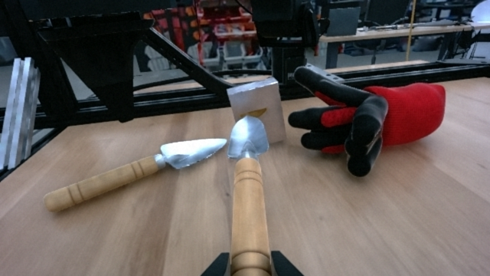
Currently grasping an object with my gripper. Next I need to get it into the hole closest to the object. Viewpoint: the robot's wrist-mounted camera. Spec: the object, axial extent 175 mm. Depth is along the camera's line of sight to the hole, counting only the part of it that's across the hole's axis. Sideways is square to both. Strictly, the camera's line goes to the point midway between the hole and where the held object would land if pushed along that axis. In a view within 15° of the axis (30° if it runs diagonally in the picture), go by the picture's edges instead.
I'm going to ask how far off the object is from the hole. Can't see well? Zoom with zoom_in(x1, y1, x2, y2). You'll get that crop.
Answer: zoom_in(180, 80, 280, 180)
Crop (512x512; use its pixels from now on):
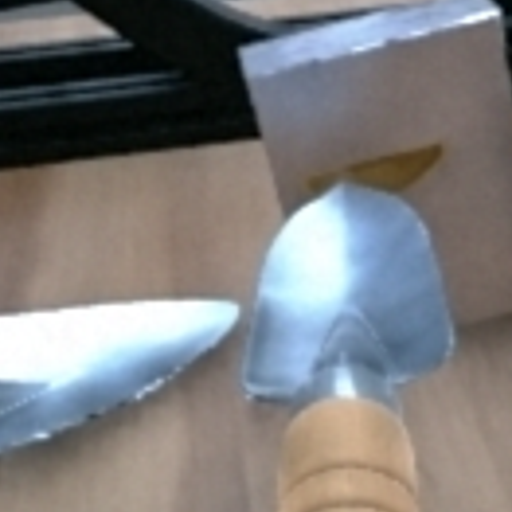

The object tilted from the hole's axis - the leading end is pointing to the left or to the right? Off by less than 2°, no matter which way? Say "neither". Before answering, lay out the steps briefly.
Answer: Leading end at (343, 183)
50 mm back along its center line: (347, 324)
If it were straight, that would be at (389, 305)
The difference has a component of 46.4 px to the left
At about 6.57 px/mm, that's 46.4 / 6.57 = 7.1 mm
Its rear end leans asin(7.1 / 50) = 8° that way, so its leading end points to the right
Answer: right

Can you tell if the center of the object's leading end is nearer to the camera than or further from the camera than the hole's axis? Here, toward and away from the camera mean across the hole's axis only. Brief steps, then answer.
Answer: Leading end at (343, 183), hole at (378, 179)
Gap along the axis ≈ 17.9 mm
Pushed straight in, it lands at (331, 150)
Its miss has a component of 44.8 px nearer to the camera
Scale that way ≈ 4.6 px/mm
Offset = 44.8 / 4.6 = 9.7 mm
Answer: nearer

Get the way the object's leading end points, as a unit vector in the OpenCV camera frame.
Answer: [0.00, -0.51, 0.86]

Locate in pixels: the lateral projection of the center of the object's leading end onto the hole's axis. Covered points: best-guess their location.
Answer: (393, 213)
